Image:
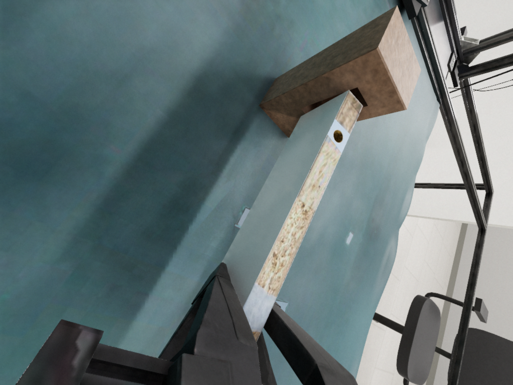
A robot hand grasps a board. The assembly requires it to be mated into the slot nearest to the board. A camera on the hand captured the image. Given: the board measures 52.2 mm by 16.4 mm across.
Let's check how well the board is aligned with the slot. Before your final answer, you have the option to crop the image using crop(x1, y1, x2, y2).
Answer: crop(110, 30, 430, 350)
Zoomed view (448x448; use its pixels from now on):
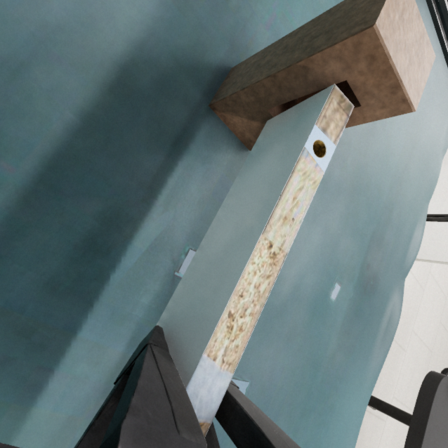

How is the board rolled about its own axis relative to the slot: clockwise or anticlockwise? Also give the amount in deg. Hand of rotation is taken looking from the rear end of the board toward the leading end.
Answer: anticlockwise, 9°

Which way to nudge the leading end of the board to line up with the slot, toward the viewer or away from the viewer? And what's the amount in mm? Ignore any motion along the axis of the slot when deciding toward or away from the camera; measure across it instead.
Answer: away, 1.9 mm

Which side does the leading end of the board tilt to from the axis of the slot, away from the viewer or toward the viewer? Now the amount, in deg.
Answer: toward, 1°
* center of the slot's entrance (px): [309, 108]
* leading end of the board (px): [305, 114]
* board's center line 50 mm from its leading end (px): [270, 185]
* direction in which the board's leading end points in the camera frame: [0.46, -0.85, 0.26]
